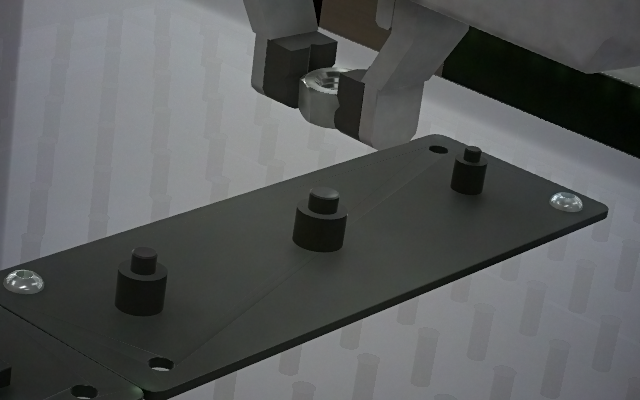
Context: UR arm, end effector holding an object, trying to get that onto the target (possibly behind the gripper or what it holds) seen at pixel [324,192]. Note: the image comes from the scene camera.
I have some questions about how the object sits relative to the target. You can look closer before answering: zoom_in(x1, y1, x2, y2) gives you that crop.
zoom_in(260, 70, 450, 260)
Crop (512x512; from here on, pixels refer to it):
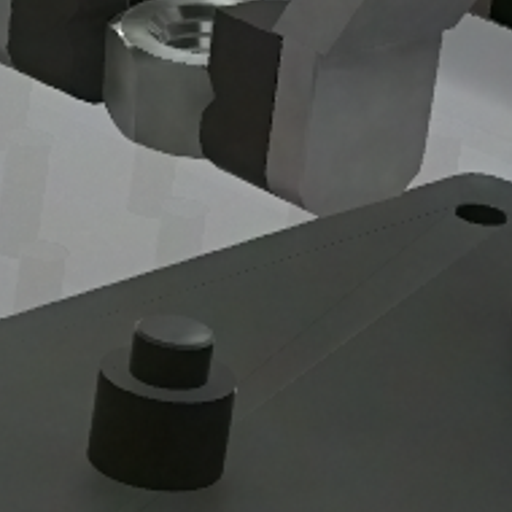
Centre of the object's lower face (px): (205, 121)
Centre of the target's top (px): (174, 329)
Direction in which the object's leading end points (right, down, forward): [-0.05, 0.89, 0.45]
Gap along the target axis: 23.4 mm
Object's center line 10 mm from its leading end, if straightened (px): (219, 29)
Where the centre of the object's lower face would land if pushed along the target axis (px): (173, 332)
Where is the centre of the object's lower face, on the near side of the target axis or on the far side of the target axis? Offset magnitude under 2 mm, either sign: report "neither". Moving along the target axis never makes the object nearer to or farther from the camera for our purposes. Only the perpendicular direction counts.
neither
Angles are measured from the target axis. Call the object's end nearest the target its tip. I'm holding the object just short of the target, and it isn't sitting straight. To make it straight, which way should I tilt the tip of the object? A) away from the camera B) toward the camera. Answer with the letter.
B
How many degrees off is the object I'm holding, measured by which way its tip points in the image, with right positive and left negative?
4°
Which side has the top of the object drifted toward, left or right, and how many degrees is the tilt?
Left, 4°
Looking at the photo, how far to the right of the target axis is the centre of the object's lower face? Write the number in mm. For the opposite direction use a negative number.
-0.1
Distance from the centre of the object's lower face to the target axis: 0.9 mm
